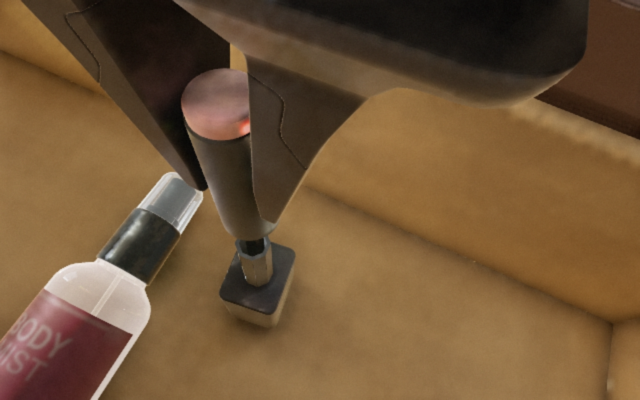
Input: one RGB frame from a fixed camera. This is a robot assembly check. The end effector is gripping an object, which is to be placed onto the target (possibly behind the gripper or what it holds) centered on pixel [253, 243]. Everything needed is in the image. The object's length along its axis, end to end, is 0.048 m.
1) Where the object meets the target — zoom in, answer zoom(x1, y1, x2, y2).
zoom(150, 70, 390, 310)
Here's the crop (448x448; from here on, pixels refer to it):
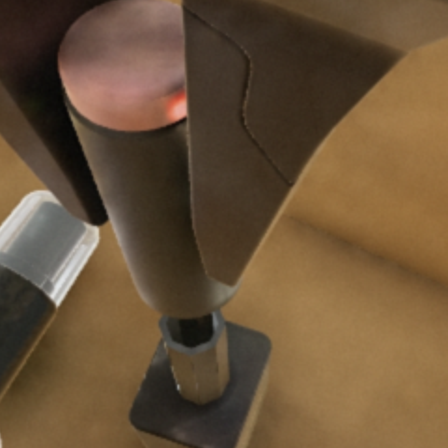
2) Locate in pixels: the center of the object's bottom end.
(189,267)
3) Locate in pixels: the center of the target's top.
(192,323)
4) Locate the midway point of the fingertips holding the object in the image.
(185,228)
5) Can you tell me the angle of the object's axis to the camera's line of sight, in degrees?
28.9 degrees
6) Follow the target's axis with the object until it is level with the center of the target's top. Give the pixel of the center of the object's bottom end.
(199,333)
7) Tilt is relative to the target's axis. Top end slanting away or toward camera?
away
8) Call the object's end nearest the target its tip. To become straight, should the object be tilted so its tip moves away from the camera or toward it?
It should be tilted so its tip moves away from the camera.
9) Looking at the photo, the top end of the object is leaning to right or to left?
left
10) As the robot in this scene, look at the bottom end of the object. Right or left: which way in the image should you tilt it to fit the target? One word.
left
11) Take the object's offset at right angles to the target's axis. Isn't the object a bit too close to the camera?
Yes
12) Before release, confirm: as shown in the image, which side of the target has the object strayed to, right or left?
Right
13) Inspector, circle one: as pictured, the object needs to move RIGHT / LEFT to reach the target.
Left
